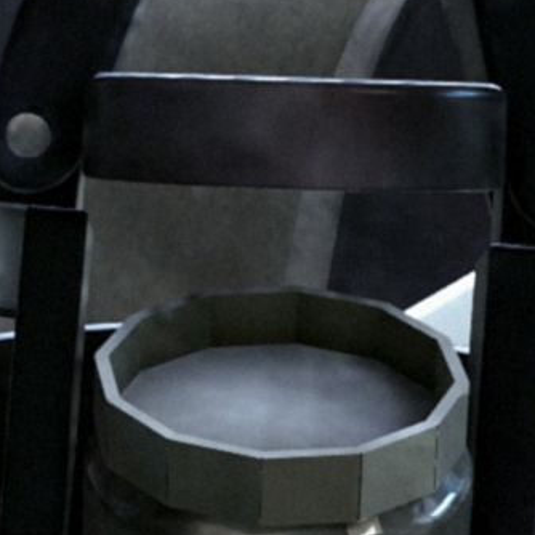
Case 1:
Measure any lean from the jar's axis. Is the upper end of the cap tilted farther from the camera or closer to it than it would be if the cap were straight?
farther

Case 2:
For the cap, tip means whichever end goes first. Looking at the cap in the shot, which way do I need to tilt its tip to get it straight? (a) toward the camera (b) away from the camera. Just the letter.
b

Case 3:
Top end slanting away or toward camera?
away

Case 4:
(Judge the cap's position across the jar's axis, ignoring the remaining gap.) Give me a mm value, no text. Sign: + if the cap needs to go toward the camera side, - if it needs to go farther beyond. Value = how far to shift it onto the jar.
17.8

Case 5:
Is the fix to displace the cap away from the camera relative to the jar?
No

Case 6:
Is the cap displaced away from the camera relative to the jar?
Yes
